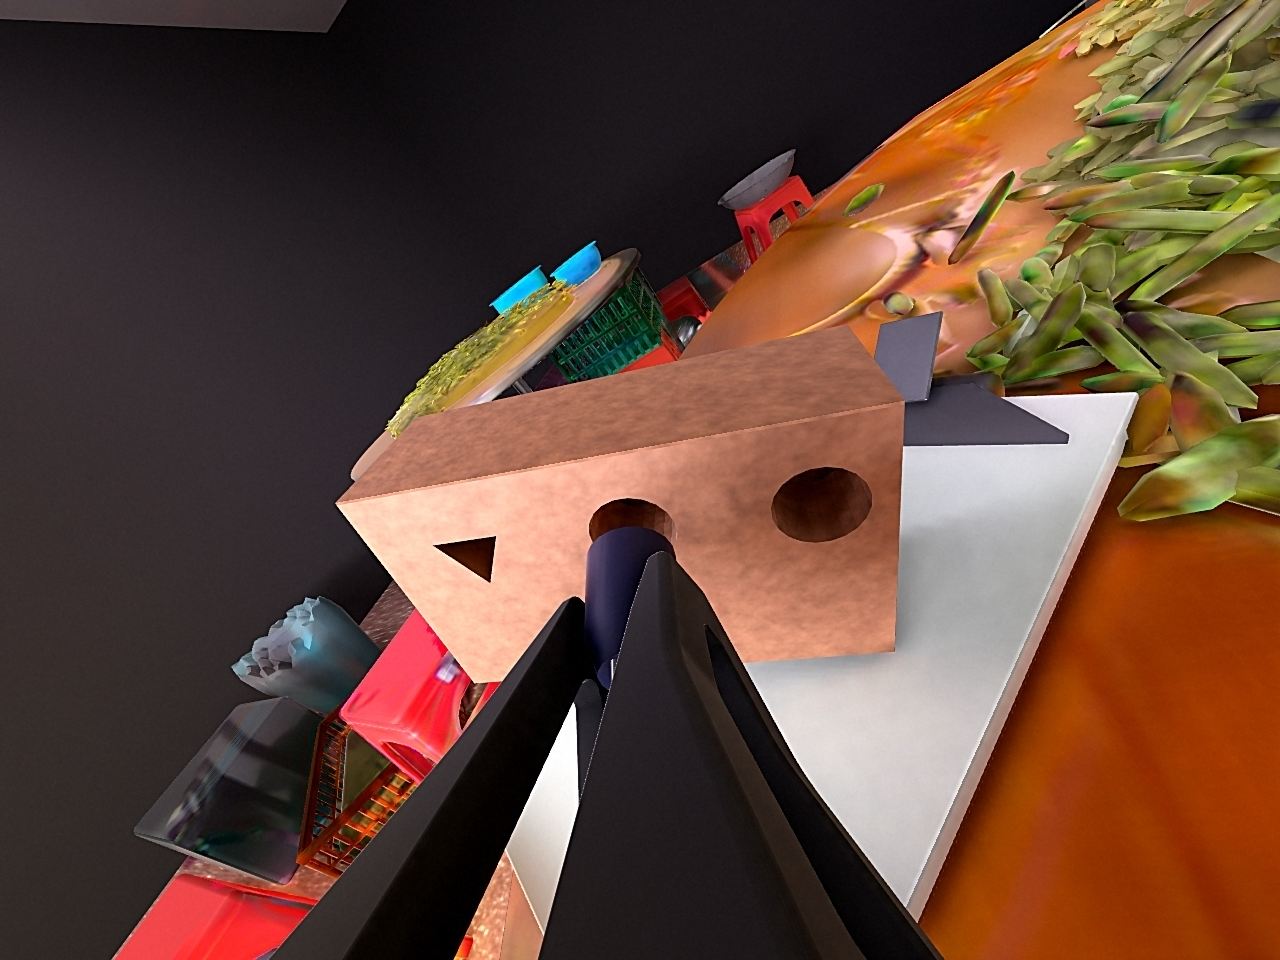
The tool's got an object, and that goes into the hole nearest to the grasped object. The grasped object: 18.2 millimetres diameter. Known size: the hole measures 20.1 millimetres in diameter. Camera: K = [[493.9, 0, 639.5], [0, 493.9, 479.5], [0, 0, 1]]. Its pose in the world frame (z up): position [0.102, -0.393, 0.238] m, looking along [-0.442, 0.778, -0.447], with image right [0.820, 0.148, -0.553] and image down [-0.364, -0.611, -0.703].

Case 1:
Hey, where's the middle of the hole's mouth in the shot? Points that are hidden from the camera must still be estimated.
[632, 533]

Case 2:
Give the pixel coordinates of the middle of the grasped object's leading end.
[630, 560]

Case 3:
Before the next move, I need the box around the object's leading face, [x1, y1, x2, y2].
[586, 526, 675, 590]

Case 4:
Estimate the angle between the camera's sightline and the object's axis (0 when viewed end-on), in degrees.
45°

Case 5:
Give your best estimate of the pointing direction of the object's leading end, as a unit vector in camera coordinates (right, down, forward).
[-0.06, -0.59, 0.81]

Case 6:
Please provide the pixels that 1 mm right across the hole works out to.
4.4

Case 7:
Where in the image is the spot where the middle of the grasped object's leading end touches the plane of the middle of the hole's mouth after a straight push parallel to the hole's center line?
[636, 523]

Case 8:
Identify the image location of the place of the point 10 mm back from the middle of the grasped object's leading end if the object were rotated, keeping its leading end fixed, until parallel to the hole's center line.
[625, 598]

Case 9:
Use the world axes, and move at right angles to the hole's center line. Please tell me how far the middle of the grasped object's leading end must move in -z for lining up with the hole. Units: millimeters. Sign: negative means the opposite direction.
2.1

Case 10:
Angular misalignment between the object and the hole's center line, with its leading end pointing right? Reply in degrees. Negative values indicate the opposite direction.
-8

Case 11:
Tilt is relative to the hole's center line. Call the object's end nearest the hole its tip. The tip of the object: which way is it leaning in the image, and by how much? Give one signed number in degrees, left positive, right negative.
8°

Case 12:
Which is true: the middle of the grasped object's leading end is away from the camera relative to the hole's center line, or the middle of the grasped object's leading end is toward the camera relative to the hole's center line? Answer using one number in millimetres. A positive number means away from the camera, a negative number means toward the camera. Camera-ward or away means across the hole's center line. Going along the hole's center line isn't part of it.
-3.2

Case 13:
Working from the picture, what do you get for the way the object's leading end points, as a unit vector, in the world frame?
[-0.19, 0.98, 0.08]

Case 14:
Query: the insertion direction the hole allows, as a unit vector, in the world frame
[-0.07, 1.00, 0.00]

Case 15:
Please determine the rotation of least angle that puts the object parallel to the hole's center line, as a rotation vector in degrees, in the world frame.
[-5, 0, -7]

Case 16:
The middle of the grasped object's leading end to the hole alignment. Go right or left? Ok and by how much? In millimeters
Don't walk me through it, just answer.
Left, 0.5 mm
